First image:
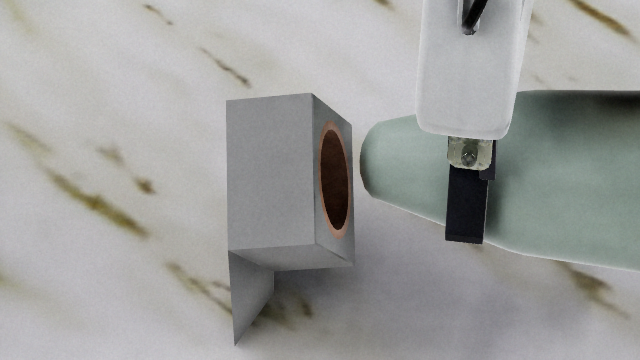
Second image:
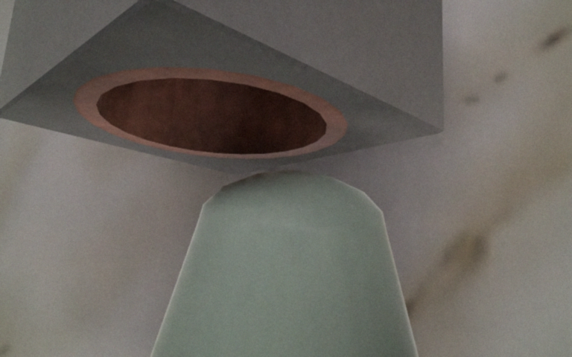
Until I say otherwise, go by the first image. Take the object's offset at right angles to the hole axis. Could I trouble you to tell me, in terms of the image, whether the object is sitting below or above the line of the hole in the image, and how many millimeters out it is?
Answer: Above, 8 mm
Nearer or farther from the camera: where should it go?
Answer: nearer
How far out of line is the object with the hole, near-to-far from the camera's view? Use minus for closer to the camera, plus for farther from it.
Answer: +14 mm
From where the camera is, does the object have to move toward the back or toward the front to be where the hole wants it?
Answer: front
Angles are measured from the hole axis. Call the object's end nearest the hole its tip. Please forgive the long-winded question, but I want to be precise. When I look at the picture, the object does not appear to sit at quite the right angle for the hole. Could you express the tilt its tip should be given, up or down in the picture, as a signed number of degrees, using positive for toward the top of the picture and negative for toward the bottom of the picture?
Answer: -8.9°
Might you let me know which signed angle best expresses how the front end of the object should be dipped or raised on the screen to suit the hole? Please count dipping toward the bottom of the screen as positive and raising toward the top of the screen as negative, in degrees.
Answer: +8.9°
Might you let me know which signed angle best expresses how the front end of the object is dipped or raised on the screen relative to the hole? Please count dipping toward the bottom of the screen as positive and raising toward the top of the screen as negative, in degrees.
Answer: -8.9°
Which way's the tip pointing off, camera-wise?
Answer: Toward the camera.
